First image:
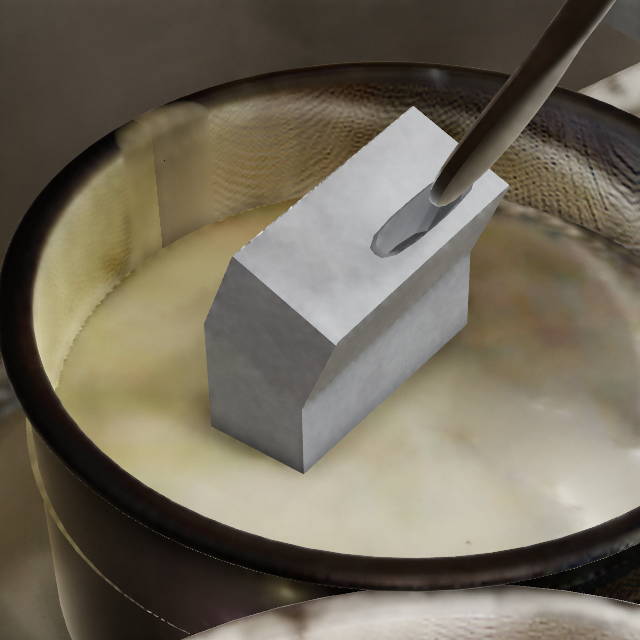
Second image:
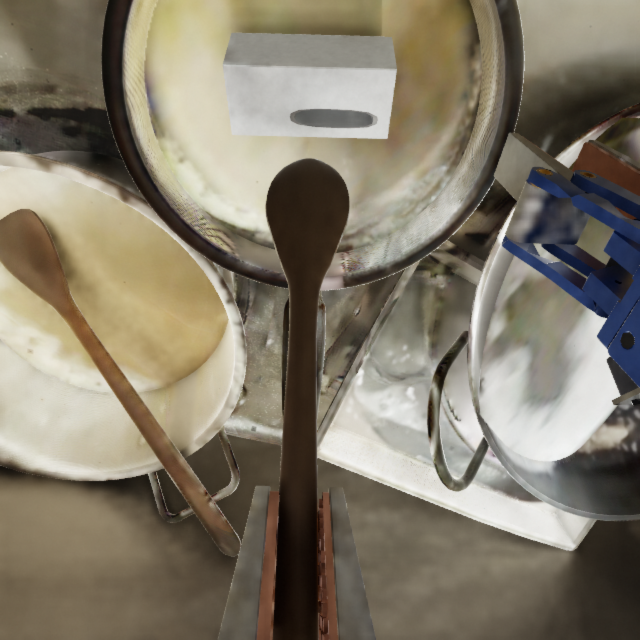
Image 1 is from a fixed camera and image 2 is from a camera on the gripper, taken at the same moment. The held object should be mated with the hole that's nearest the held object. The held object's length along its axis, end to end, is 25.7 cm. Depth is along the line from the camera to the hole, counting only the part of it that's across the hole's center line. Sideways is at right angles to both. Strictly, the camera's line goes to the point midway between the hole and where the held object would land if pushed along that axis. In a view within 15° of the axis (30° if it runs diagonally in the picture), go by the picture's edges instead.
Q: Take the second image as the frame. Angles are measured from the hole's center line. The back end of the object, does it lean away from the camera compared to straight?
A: Yes
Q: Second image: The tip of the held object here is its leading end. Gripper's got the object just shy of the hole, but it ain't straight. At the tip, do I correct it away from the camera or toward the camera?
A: Away
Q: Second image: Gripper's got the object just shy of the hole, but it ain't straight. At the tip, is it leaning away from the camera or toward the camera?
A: Toward
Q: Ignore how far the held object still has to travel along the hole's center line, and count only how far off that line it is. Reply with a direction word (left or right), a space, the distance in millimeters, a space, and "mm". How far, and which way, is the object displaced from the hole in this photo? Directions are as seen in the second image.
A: left 11.4 mm
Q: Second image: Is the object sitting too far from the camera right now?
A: Yes
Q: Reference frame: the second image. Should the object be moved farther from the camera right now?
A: No
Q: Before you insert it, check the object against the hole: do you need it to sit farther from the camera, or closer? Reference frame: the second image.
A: Closer
